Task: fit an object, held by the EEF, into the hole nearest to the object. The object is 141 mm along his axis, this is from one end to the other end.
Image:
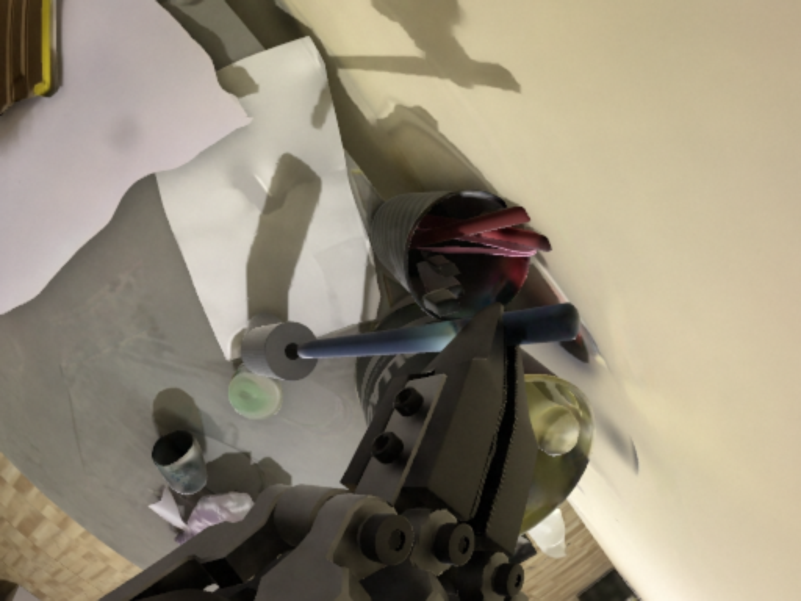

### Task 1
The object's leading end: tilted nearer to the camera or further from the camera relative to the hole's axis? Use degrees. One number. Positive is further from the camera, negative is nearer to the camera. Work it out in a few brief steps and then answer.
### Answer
If it were straight, the object would be seen about 23° from end-on
It's seen about 24° from end-on
Its back end leans 24 - 23 = 1° further from the camera, so its leading end points nearer to the camera
Final answer: -1
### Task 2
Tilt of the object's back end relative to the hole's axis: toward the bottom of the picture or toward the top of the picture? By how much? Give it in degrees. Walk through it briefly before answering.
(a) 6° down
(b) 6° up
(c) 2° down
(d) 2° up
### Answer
Leading end at (303, 350)
50 mm back along its center line: (356, 345)
If it were straight, that would be at (354, 349)
The difference has a component of 4.4 px toward the top of the picture
At about 2.55 px/mm, that's 4.4 / 2.55 = 1.7 mm
Its back end leans asin(1.7 / 50) = 2° that way, so its leading end points toward the bottom of the picture
Final answer: d
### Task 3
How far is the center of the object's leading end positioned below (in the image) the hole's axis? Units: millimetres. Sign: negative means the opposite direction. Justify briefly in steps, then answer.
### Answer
Leading end at (303, 350), hole at (292, 351)
Gap along the axis ≈ 20.3 mm
Pushed straight in, it lands at (289, 349)
Its miss has a component of 1.4 px toward the top of the picture
Scale that way ≈ 1.82 px/mm
Offset = 1.4 / 1.82 = 0.8 mm
Final answer: -0.8
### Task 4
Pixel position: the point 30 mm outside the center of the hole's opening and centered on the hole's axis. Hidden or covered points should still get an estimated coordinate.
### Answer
(315, 351)
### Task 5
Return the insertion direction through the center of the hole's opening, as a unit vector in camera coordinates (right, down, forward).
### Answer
[-0.61, 0.11, 0.79]
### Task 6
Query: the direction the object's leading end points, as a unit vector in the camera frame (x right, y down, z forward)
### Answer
[-0.62, 0.14, 0.77]
